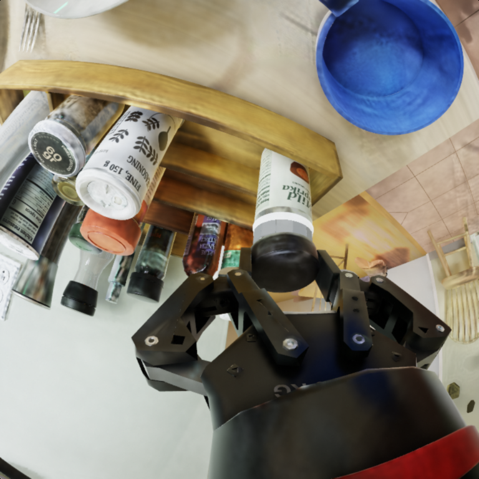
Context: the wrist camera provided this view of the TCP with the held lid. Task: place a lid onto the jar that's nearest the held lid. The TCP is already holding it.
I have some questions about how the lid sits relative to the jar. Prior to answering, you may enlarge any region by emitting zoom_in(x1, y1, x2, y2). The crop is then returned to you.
zoom_in(240, 180, 370, 310)
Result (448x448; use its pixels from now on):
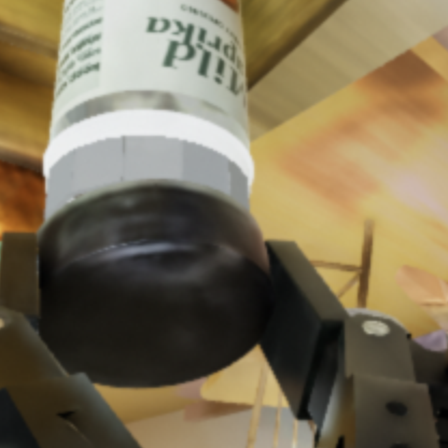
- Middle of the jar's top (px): [146, 234]
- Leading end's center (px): [146, 264]
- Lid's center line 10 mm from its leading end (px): [150, 301]
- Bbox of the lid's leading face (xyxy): [26, 177, 263, 333]
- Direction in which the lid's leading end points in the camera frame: [0.04, -0.71, 0.70]
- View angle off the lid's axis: 50 deg
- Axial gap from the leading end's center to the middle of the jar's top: 7 mm
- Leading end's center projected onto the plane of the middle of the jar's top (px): [147, 233]
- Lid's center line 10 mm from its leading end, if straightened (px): [144, 307]
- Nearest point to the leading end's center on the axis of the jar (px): [144, 265]

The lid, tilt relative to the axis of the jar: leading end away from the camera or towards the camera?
Away

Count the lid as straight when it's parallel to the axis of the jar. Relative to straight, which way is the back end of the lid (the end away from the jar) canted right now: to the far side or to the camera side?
Camera side

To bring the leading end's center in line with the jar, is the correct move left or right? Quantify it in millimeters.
0 mm

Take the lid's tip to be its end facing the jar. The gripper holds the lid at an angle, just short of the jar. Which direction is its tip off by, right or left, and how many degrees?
Left, 7 degrees

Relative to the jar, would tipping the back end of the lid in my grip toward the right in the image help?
No
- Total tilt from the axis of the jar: 16 deg
